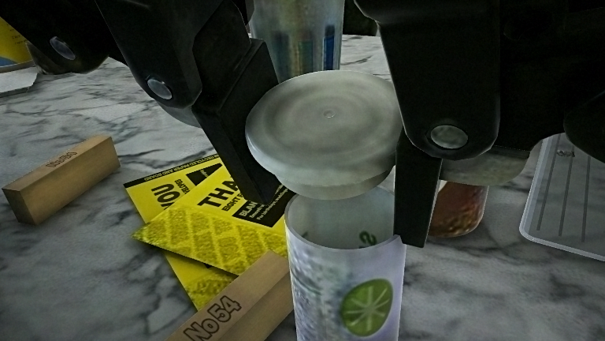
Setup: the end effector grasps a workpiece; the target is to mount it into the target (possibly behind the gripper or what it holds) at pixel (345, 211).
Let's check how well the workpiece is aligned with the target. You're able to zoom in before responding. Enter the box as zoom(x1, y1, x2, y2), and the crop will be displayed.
zoom(180, 60, 440, 320)
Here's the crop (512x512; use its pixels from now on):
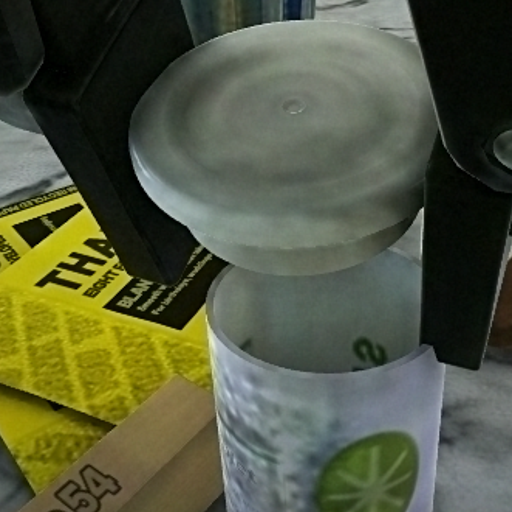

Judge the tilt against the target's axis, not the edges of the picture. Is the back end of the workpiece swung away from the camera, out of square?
No

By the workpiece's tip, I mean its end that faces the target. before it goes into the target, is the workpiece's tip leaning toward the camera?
no
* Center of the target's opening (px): (325, 298)
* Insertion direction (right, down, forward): [0.06, 0.87, 0.49]
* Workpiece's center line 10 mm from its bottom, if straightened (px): (297, 100)
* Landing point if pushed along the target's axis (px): (302, 299)
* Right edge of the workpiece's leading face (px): (422, 179)
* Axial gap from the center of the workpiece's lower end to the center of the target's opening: 15.9 mm
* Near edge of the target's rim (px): (328, 374)
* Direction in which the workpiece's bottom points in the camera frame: [0.10, 0.71, 0.69]
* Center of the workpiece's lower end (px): (299, 184)

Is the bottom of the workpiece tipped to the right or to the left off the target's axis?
Right

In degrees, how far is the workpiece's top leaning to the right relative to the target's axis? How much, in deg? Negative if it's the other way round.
-1.7
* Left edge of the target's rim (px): (213, 298)
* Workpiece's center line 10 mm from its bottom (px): (294, 112)
